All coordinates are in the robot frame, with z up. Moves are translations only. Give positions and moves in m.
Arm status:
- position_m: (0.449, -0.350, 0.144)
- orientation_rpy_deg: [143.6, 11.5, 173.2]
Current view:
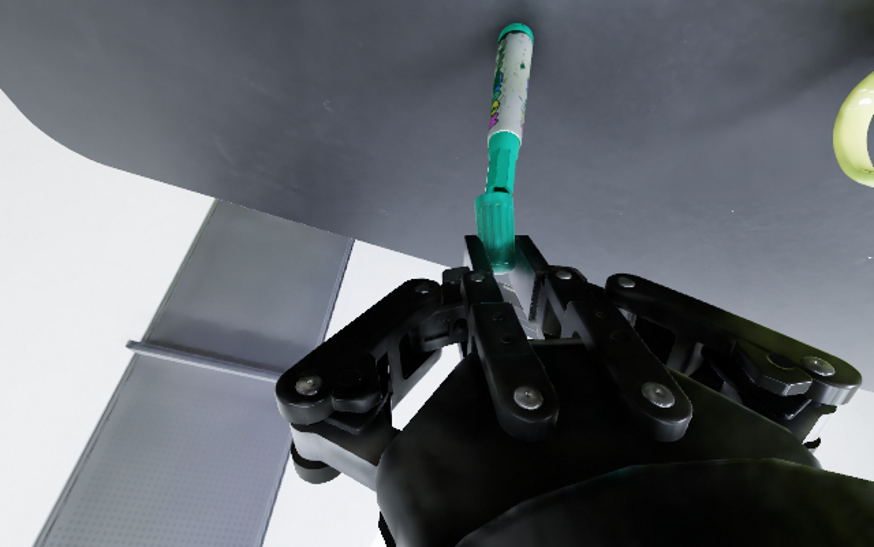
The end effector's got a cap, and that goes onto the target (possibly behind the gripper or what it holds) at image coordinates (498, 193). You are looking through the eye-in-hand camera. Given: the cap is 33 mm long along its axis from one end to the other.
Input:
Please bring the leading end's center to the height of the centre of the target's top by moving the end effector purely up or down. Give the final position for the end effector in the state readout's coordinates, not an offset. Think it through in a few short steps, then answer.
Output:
Now at (0.449, -0.350, 0.144)
Move by (0.000, 0.000, -0.005)
x: 0.449 + 0.000 = 0.449
y: -0.350 + 0.000 = -0.350
z: 0.144 - 0.005 = 0.139
=> (0.449, -0.350, 0.139)
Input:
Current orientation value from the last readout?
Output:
[143.6, 11.5, 173.2]
